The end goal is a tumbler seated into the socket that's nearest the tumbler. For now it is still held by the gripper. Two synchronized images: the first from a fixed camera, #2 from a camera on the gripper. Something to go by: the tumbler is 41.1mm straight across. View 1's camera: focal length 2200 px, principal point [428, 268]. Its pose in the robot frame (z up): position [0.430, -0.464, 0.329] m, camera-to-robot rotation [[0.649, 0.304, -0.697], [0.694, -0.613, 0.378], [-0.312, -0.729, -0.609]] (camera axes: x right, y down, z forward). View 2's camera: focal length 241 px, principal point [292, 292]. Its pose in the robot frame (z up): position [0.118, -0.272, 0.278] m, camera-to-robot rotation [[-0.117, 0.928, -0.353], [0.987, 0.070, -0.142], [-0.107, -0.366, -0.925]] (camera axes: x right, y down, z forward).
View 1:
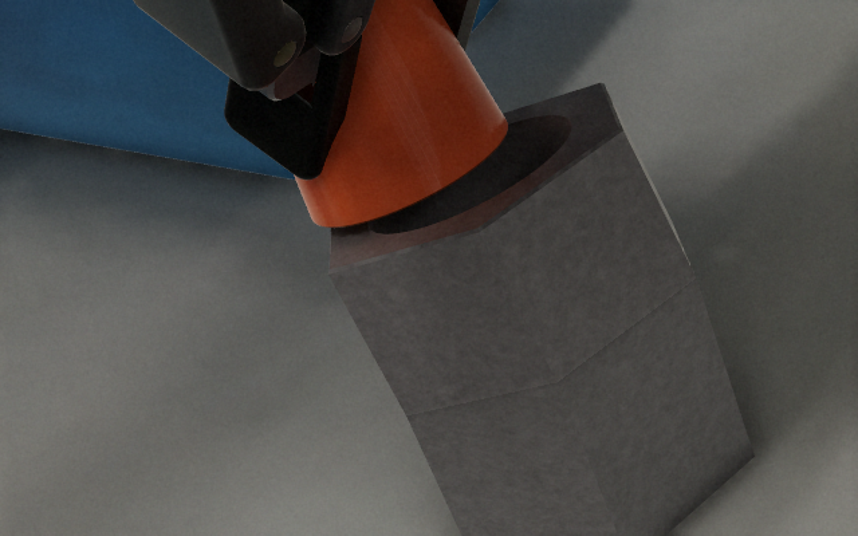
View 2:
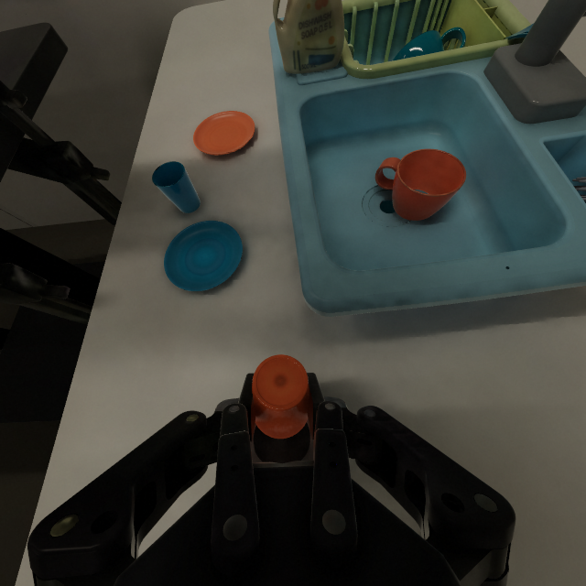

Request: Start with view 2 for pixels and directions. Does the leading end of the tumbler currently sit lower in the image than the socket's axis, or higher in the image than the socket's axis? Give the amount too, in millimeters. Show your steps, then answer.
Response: Leading end at [281, 405], socket at [281, 430]
Gap along the axis ≈ 2.3 mm
Pushed straight in, it lands at [281, 406]
Its miss has a component of 24.2 px up in the image
Scale that way ≈ 1.57 px/mm
Offset = 24.2 / 1.57 = 15.4 mm
Answer: 15.4 mm higher

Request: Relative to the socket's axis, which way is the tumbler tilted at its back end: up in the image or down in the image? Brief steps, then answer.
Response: Leading end at [281, 405]
50 mm back along its center line: [280, 381]
If it were straight, that would be at [280, 378]
The difference has a component of 2.9 px down in the image
At about 1.8 px/mm, that's 2.9 / 1.8 = 1.6 mm
Its back end leans asin(1.6 / 50) = 2° that way, so its leading end points up in the image
Answer: Down

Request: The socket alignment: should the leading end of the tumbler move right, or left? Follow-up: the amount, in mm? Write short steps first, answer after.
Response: Leading end at [281, 405], socket at [281, 430]
Gap along the axis ≈ 2.3 mm
Pushed straight in, it lands at [281, 406]
Its miss has a component of 1.2 px left
Scale that way ≈ 1.43 px/mm
Offset = 1.2 / 1.43 = 0.8 mm
Answer: 0.8 mm right
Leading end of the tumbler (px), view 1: [409, 171]
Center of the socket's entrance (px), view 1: [468, 173]
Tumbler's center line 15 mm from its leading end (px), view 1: [375, 102]
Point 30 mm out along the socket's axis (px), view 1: [394, 30]
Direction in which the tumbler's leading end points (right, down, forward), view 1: [0.43, 0.84, 0.32]
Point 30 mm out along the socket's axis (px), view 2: [281, 419]
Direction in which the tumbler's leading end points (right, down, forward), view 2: [-0.03, 0.63, 0.78]
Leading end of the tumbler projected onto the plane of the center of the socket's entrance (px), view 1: [415, 181]

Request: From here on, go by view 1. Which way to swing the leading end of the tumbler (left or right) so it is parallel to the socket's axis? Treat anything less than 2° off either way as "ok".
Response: ok
